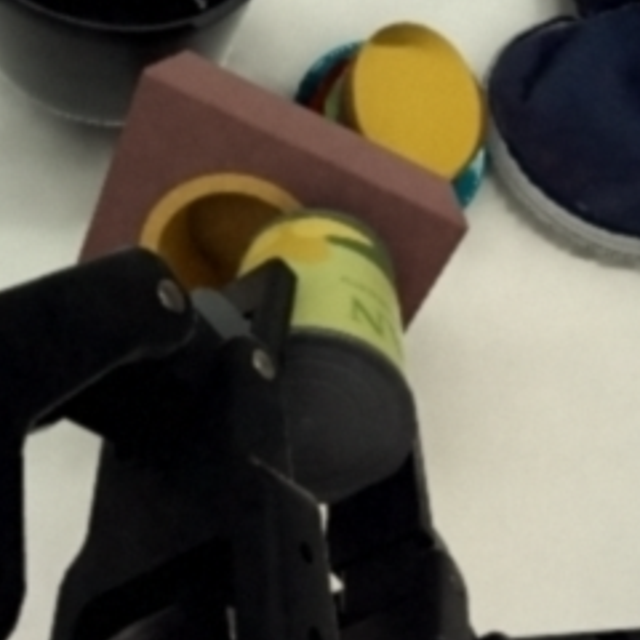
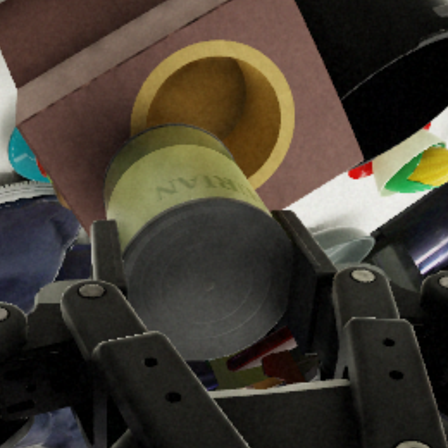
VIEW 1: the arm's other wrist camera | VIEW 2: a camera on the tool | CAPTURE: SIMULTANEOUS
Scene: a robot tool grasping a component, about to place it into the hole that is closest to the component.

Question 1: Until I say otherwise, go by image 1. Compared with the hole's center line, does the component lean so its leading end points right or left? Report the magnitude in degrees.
left, 3°

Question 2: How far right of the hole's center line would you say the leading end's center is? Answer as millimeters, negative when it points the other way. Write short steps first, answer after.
Leading end at (316, 281), hole at (234, 267)
Gap along the axis ≈ 4.9 mm
Pushed straight in, it lands at (317, 274)
Its miss has a component of 82.0 px right
Scale that way ≈ 3.51 px/mm
Offset = 82.0 / 3.51 = 23.4 mm
Answer: +23.4

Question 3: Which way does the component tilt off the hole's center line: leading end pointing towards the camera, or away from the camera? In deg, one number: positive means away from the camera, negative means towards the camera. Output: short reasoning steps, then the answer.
If it were straight, the component would be seen about 25° from end-on
It's seen about 28° from end-on
Its rear end leans 28 - 25 = 3° away from the camera, so its leading end points towards the camera
Answer: -3
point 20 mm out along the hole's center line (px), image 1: (220, 298)
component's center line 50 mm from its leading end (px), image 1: (308, 391)
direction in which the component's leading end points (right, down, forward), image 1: [0.02, -0.46, 0.89]
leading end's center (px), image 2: (171, 188)
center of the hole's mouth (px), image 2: (215, 125)
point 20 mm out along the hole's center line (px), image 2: (233, 145)
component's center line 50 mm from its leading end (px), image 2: (199, 264)
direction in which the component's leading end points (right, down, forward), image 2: [-0.01, -0.33, 0.94]
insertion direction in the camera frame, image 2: [-0.07, -0.33, 0.94]
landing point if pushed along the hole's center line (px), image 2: (168, 183)

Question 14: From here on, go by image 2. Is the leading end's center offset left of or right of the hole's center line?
left

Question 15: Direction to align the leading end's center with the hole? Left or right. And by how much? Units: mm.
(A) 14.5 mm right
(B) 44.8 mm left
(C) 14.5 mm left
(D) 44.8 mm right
A
